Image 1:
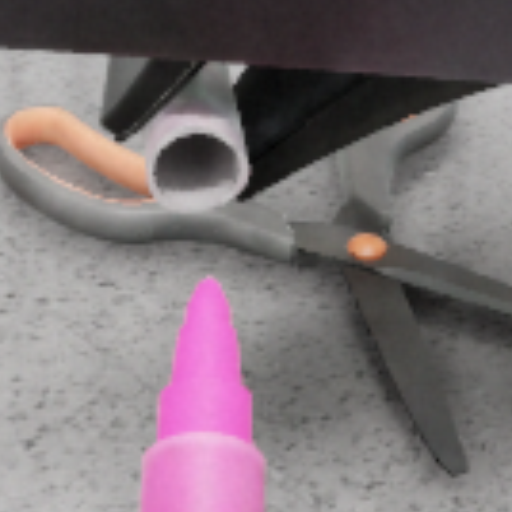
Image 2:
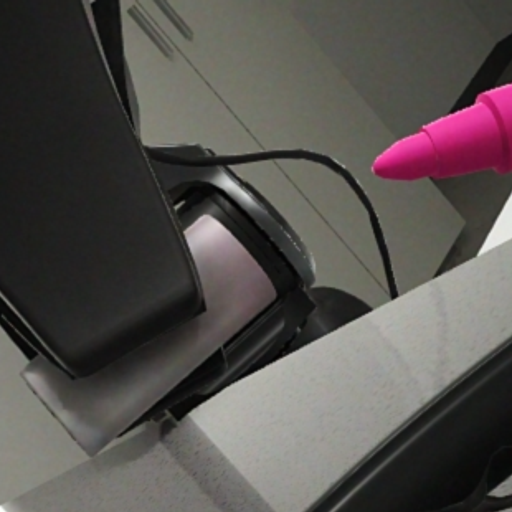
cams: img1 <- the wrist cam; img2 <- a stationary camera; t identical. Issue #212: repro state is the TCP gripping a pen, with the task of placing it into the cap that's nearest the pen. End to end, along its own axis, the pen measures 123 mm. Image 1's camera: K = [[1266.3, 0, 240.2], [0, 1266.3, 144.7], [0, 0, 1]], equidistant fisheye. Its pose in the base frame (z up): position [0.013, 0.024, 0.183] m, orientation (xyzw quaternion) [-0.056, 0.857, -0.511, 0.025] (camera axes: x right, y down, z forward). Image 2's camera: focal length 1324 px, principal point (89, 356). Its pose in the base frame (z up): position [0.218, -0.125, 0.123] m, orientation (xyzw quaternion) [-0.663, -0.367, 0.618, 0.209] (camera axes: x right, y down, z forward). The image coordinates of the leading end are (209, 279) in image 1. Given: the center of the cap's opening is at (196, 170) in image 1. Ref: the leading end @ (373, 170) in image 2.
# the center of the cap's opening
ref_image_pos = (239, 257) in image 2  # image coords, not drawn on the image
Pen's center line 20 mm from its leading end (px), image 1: (205, 419)
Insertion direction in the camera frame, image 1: [-0.11, -0.51, 0.85]
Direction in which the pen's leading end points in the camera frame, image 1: [0.01, -0.80, 0.59]
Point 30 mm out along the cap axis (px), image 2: (401, 118)
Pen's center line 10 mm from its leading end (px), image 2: (442, 149)
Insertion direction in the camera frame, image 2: [-0.76, 0.65, -0.06]
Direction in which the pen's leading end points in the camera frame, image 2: [-0.96, 0.29, -0.01]
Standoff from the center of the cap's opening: 22.3 mm
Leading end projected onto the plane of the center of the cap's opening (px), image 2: (252, 274)
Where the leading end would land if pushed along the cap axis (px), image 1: (195, 187)
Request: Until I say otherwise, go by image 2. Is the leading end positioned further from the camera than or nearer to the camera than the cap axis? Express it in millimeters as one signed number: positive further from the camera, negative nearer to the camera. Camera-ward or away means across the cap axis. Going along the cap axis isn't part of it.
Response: 0.3
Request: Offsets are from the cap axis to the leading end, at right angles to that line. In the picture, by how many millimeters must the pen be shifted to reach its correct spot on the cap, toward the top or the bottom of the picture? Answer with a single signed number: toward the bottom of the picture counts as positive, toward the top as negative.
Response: -2.9 mm
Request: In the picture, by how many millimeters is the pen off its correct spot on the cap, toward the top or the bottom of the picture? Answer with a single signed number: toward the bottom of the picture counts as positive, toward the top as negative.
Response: +2.9 mm
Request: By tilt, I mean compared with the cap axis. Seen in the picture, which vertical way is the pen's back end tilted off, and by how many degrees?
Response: Down, 23.5°
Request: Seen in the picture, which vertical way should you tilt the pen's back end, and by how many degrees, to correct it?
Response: Up, 23.5°
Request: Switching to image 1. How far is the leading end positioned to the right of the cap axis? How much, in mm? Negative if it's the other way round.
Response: -0.6
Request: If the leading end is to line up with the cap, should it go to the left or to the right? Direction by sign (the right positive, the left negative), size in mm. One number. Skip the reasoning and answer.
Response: 0.6
